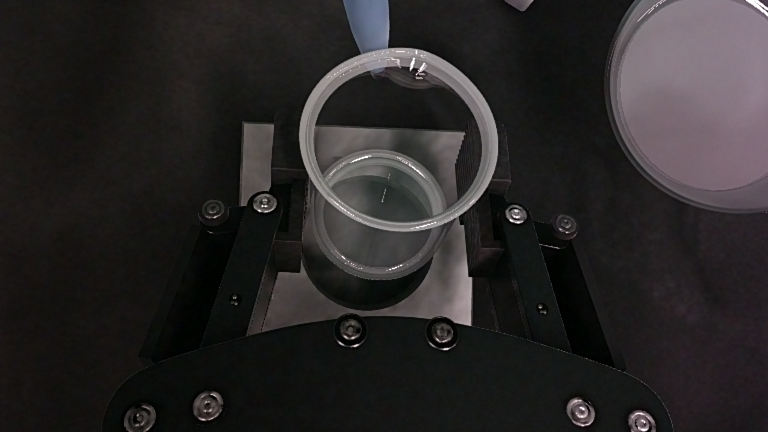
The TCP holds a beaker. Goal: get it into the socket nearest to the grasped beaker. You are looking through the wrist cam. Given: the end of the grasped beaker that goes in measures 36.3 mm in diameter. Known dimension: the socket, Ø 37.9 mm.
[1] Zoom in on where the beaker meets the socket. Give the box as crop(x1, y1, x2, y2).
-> crop(140, 50, 490, 400)
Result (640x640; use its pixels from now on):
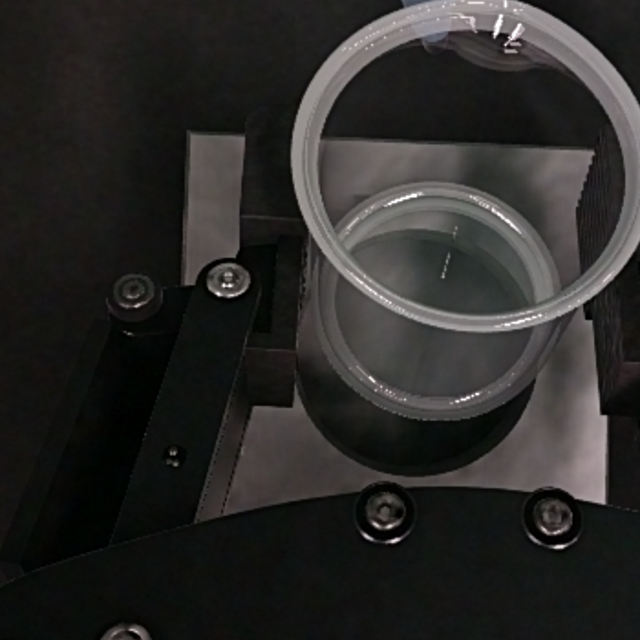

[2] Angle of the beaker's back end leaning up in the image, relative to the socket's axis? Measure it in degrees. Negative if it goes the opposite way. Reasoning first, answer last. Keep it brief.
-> Leading end at [435, 302]
30 mm back along its center line: [458, 220]
If it were straight, that would be at [453, 292]
The difference has a component of 72.8 px up in the image
At about 8.34 px/mm, that's 72.8 / 8.34 = 8.7 mm
Its back end leans asin(8.7 / 30) = 17° that way, so its leading end points down in the image
Answer: 17

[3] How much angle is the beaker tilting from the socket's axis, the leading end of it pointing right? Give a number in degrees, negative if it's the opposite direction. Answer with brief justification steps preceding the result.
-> Leading end at [435, 302]
30 mm back along its center line: [458, 220]
If it were straight, that would be at [453, 292]
The difference has a component of 6.1 px right
At about 8.32 px/mm, that's 6.1 / 8.32 = 0.7 mm
Its back end leans asin(0.7 / 30) = 1° that way, so its leading end points left
Answer: -1

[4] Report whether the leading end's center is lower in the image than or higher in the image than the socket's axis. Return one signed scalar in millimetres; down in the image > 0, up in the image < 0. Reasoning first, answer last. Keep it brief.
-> Leading end at [435, 302], socket at [416, 352]
Gap along the axis ≈ 8.2 mm
Pushed straight in, it lands at [432, 304]
Its miss has a component of 47.9 px up in the image
Scale that way ≈ 6.53 px/mm
Offset = 47.9 / 6.53 = 7.3 mm
Answer: -7.3

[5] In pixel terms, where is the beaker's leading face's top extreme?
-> [432, 190]

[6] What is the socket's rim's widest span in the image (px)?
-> 248

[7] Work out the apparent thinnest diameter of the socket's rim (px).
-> 246

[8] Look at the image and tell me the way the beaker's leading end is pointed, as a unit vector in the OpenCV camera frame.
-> [-0.10, 0.33, 0.94]

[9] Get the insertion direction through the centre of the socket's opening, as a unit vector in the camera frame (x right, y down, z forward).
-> [-0.08, 0.04, 1.00]

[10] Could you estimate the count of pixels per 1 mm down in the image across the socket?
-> 6.5
